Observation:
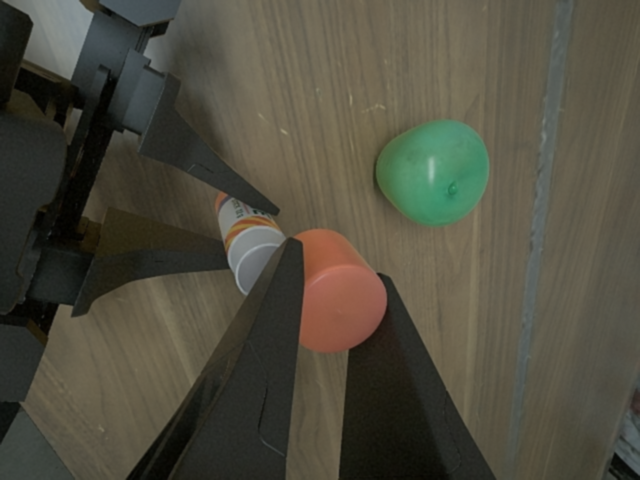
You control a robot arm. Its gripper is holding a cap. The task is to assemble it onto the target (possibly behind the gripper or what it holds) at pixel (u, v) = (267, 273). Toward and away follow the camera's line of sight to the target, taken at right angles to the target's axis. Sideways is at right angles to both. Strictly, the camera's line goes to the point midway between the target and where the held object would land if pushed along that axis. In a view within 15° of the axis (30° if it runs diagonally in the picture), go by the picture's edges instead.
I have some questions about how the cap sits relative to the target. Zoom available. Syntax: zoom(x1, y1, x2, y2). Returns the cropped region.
zoom(180, 170, 400, 390)
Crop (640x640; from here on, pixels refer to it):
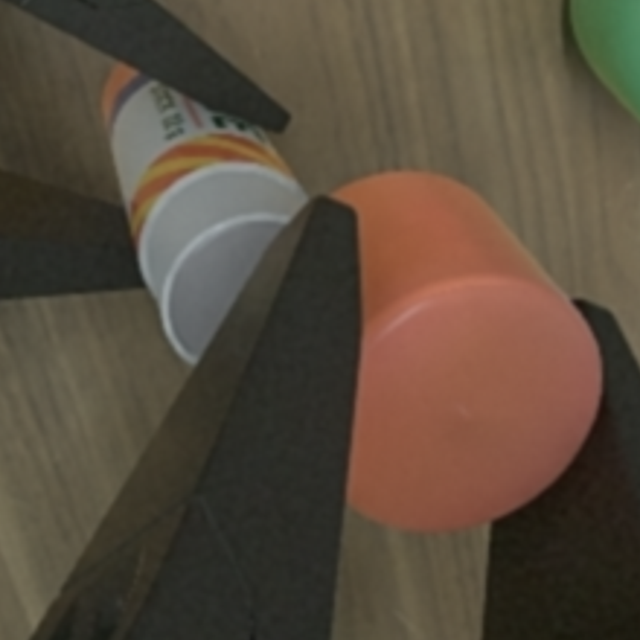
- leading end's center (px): (393, 286)
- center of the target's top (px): (255, 300)
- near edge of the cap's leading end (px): (341, 187)
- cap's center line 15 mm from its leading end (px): (434, 358)
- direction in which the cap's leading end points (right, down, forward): [-0.28, -0.39, 0.88]
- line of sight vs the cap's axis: 32°
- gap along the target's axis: 25.5 mm
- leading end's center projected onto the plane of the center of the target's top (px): (331, 202)

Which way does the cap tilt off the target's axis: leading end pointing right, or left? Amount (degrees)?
4° right

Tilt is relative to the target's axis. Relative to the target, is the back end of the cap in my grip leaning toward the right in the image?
No

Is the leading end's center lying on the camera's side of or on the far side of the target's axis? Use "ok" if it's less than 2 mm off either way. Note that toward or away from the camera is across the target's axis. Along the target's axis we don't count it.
camera's side
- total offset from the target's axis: 16.6 mm
